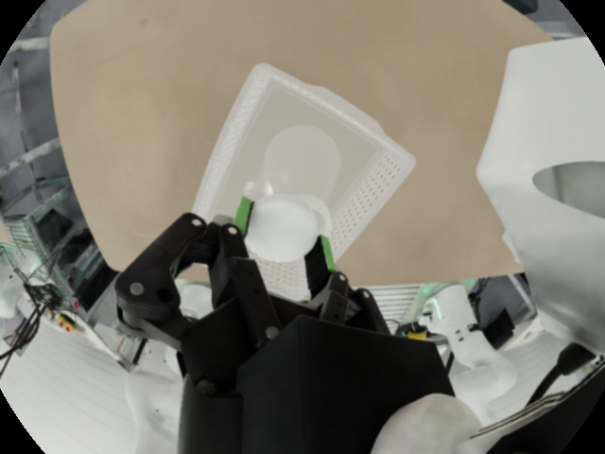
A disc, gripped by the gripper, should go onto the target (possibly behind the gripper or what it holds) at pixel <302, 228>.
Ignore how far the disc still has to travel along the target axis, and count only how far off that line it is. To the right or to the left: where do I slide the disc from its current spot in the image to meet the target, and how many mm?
To the right, 16.5 mm
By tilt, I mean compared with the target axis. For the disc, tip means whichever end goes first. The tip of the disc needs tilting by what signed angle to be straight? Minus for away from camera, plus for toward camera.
-3°
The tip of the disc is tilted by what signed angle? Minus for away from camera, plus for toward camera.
+3°
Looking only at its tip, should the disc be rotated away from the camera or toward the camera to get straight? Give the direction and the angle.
Away from the camera, 3°
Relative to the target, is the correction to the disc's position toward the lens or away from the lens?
Away from the lens
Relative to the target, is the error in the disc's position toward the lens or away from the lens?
Toward the lens
